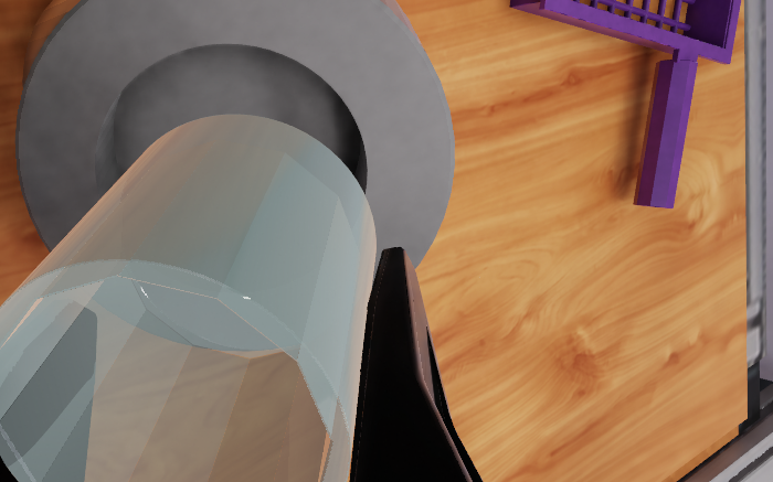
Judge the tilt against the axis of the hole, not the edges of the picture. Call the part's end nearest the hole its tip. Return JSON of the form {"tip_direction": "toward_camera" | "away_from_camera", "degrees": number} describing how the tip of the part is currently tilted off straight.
{"tip_direction": "away_from_camera", "degrees": 1.6}
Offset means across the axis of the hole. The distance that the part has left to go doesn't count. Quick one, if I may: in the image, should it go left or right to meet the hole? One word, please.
left
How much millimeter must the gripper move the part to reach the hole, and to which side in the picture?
5 mm to the left
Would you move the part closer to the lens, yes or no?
Yes
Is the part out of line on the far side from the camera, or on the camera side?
On the far side from the camera, 9 mm.
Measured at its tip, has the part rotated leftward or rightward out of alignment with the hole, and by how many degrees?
Rightward, 8.8°
